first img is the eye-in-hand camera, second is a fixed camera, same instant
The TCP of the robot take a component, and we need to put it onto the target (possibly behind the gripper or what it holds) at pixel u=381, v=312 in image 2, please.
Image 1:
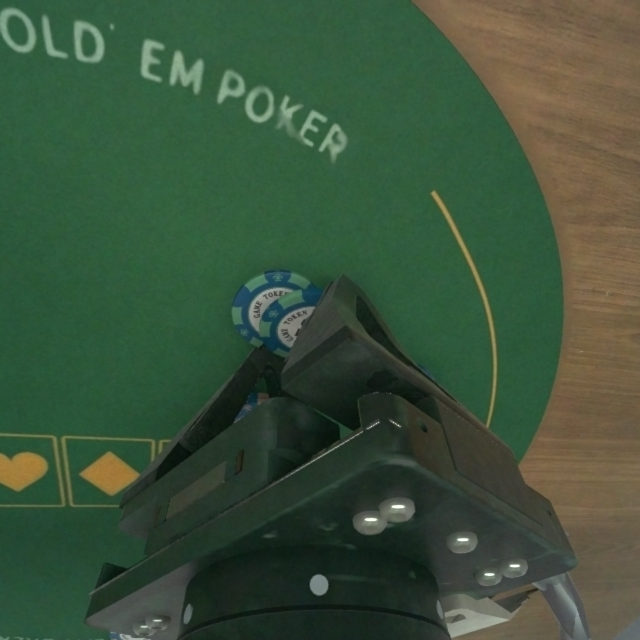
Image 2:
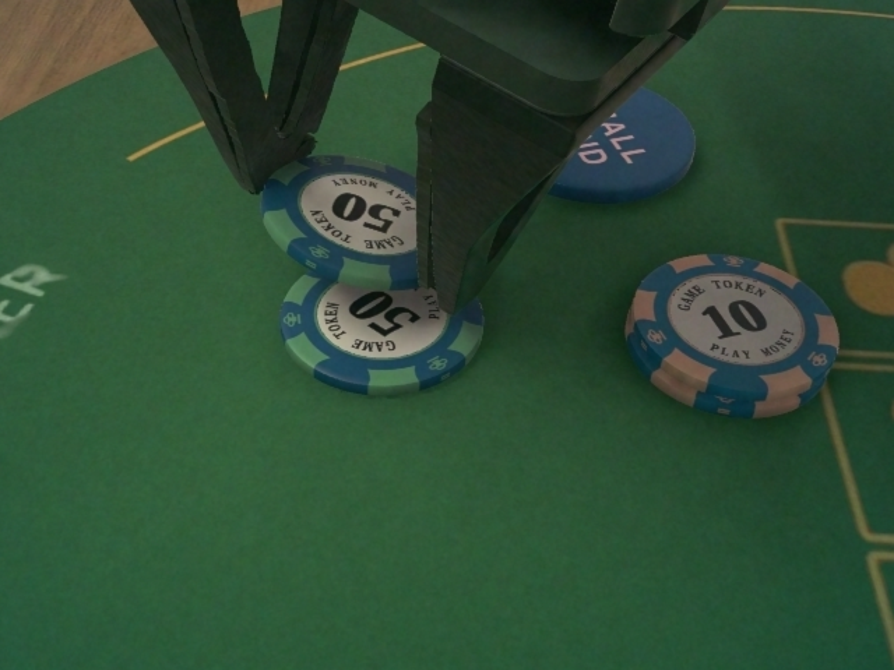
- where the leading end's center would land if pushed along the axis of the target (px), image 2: (362,276)
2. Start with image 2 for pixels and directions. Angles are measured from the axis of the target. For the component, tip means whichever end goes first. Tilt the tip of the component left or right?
Right
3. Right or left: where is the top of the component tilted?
right
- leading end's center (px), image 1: (308,323)
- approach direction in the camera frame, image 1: [-0.14, -0.54, 0.83]
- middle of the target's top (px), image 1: (278,313)
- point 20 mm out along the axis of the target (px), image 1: (281,340)
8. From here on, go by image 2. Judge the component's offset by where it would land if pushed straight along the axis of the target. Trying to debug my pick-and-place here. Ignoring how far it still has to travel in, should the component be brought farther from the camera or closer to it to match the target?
Closer
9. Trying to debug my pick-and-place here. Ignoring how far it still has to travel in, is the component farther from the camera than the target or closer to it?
Farther
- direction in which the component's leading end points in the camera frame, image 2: [-0.27, 0.74, 0.62]
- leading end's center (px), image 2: (361,226)
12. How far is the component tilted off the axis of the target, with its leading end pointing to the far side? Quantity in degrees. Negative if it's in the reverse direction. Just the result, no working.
-2
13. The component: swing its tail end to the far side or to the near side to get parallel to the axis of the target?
near side
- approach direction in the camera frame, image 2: [-0.04, 0.73, 0.68]
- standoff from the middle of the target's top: 0.013 m
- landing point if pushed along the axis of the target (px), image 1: (304,307)
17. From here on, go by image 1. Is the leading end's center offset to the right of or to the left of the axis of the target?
right
